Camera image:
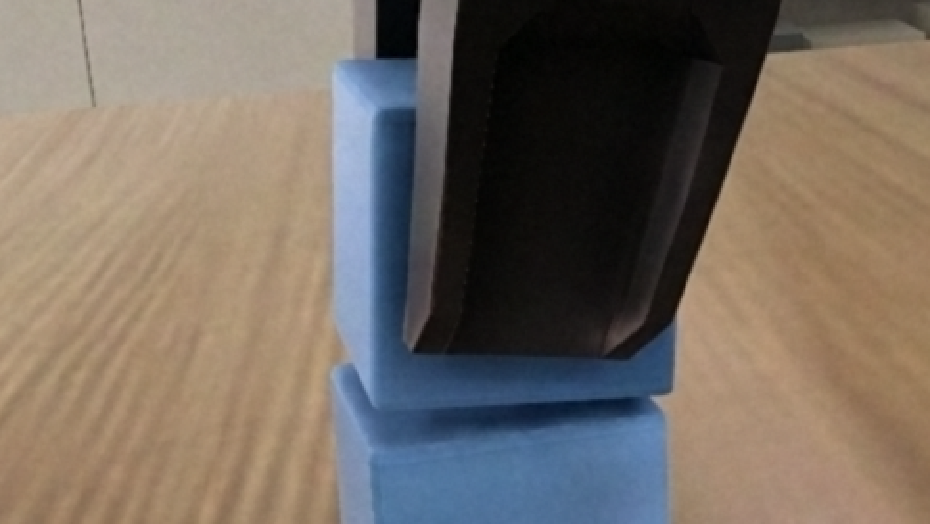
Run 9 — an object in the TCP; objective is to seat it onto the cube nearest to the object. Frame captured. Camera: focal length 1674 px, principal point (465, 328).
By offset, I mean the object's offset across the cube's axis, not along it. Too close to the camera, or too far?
Too close.
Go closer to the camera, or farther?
Farther.
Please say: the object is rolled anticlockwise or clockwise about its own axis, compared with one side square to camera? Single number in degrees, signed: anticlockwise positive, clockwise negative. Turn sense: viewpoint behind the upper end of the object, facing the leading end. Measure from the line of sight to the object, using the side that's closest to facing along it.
13
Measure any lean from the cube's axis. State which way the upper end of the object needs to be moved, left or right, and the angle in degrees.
Left, 5 degrees
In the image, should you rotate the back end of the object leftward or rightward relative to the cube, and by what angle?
Leftward, 5°
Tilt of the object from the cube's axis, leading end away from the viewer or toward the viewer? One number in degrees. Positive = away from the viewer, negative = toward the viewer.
0
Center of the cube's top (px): (487, 383)
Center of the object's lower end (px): (492, 356)
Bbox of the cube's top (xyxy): [327, 325, 670, 453]
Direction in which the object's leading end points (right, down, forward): [-0.02, 0.96, 0.28]
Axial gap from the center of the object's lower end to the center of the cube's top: 0.0035 m
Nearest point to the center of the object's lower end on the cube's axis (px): (485, 350)
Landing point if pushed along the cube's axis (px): (495, 389)
